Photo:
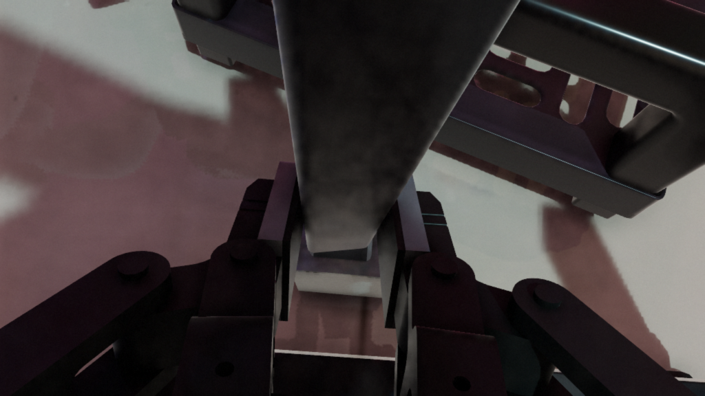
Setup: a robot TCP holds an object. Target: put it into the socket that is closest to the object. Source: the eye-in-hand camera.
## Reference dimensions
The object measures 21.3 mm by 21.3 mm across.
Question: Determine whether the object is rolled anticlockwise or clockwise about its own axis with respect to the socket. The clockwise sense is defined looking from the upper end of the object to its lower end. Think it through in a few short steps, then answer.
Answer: Across its lower end, its midline runs from [305, 222] to [366, 217]
Matched to the socket, that would run from [305, 217] to [366, 223]
So it's rolled about 11° anticlockwise
=> anticlockwise

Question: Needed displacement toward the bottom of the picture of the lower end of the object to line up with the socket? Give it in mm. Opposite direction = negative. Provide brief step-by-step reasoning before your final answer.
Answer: Lower end at [336, 220], socket at [342, 229]
Gap along the axis ≈ 10.3 mm
Pushed straight in, it lands at [335, 227]
Its miss has a component of 1.1 px toward the top of the picture
Scale that way ≈ 2.65 px/mm
Offset = 1.1 / 2.65 = 0.4 mm
=> +0.4

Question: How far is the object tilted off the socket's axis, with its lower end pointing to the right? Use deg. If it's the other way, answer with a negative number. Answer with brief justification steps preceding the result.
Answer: Lower end at [336, 220]
50 mm back along its center line: [342, 181]
If it were straight, that would be at [338, 166]
The difference has a component of 4.5 px to the right
At about 3.95 px/mm, that's 4.5 / 3.95 = 1.1 mm
Its upper end leans asin(1.1 / 50) = 1° that way, so its lower end points to the left
=> -1

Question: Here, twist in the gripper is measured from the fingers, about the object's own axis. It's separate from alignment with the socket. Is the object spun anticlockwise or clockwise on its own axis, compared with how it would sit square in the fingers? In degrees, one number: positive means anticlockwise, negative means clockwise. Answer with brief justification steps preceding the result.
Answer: Across its lower end, its midline runs from [305, 222] to [366, 217]
Square in the fingers, that would run from [305, 217] to [366, 222]
So it's rolled about 9° anticlockwise
=> +9

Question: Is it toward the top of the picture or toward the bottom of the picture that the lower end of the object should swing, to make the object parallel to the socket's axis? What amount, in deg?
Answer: 4° down

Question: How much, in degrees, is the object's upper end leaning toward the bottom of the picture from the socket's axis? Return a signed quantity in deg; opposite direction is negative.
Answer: +4

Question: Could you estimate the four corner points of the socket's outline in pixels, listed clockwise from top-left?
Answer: [315, 197], [375, 202], [370, 261], [308, 256]

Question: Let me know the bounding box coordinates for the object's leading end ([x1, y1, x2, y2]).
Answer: [302, 188, 369, 253]

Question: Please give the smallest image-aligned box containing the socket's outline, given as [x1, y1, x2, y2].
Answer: [308, 197, 375, 261]

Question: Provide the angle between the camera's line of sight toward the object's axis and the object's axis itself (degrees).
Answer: 12

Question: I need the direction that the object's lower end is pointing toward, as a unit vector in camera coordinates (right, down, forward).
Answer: [-0.06, 0.24, 0.97]
